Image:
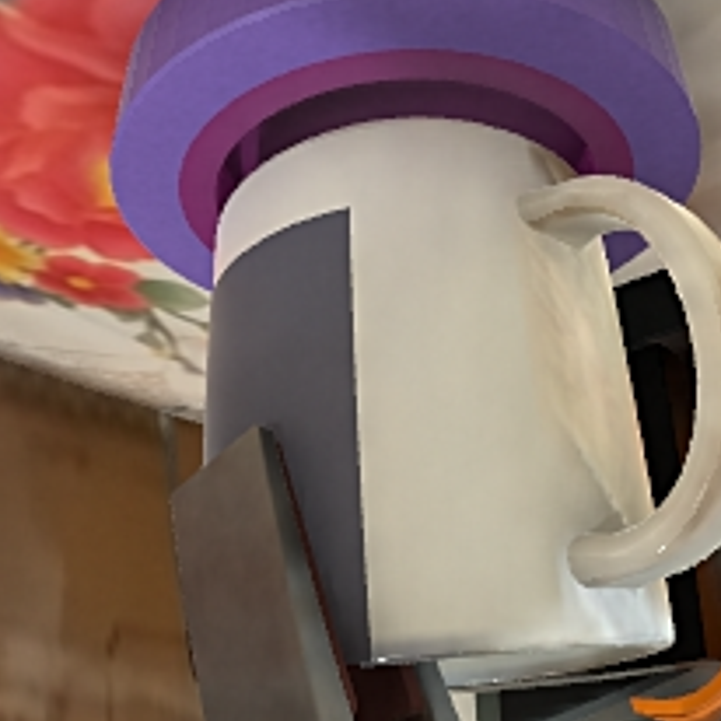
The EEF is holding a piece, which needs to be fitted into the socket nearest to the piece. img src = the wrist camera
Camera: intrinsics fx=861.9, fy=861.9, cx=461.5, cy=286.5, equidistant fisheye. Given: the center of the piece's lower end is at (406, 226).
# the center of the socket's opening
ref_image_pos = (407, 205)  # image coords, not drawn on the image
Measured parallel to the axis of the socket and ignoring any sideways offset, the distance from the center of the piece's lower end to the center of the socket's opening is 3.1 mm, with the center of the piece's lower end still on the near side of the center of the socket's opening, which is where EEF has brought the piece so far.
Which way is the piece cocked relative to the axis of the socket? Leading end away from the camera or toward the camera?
away

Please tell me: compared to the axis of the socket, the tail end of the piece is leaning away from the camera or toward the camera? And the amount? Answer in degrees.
toward, 2°

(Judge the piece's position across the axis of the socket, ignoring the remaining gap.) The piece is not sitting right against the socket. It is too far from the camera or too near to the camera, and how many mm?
Too far from the camera, by 4 mm.

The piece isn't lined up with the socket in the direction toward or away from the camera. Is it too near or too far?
Too far
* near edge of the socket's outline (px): (402, 79)
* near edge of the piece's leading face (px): (400, 112)
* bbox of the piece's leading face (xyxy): [230, 112, 578, 309]
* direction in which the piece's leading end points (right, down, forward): [-0.09, -0.87, 0.49]
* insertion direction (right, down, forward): [-0.07, -0.89, 0.46]
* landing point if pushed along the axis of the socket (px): (405, 215)
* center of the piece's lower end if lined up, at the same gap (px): (408, 217)
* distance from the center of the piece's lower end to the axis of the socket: 4 mm
